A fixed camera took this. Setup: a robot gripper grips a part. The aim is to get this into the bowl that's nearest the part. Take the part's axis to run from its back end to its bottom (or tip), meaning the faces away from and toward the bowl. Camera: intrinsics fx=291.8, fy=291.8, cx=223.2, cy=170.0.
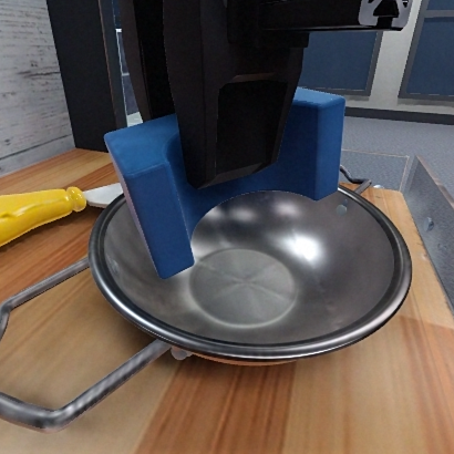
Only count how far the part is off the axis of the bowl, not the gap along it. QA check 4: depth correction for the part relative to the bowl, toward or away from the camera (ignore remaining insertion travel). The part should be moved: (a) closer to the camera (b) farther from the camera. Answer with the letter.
b

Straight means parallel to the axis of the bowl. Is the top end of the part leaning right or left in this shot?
Left.

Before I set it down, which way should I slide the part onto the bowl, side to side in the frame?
Right

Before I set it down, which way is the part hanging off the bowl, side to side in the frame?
Left

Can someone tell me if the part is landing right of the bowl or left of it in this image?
It's landing left of it.

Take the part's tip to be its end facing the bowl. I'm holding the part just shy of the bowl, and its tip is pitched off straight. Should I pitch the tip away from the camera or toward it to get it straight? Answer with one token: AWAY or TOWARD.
TOWARD
